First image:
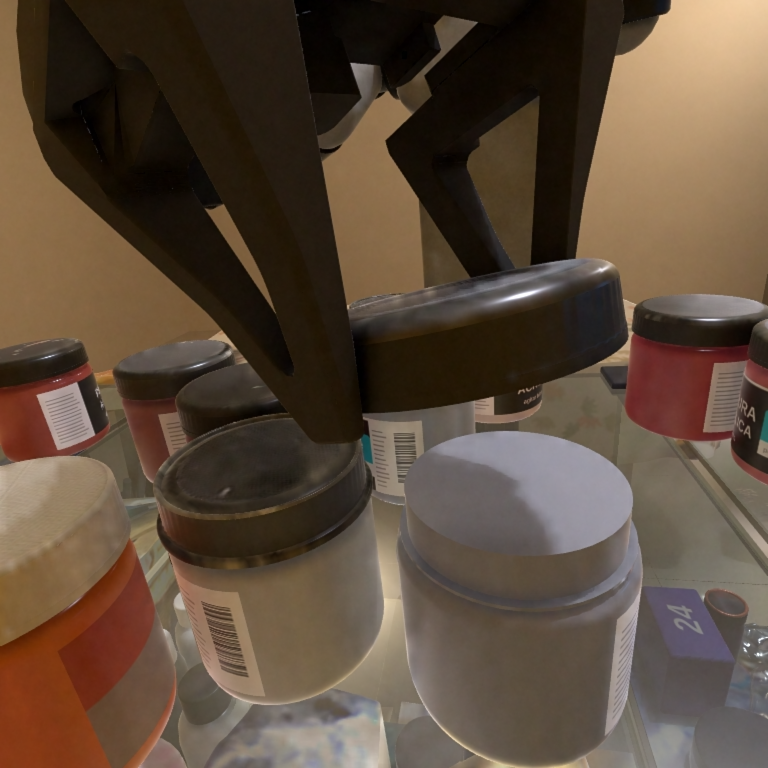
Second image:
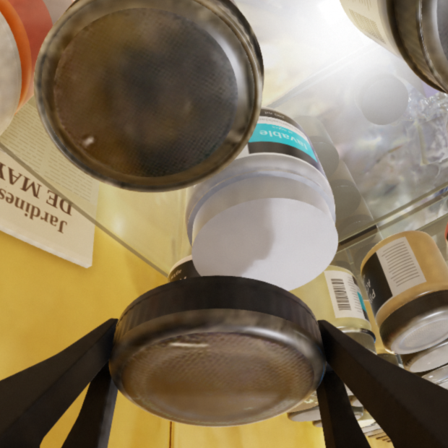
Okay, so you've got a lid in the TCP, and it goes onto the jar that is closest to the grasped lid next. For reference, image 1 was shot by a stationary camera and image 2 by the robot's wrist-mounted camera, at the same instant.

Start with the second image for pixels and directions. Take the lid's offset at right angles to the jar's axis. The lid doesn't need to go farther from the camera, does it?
Yes, it does.

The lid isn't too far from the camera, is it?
No, it isn't.

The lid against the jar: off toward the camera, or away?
toward the camera

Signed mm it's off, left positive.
20.6 mm

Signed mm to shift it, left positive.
-20.6 mm

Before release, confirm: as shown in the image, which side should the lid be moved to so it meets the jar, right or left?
Right

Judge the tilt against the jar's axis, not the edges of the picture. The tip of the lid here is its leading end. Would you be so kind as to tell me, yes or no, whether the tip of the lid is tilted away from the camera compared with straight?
Yes
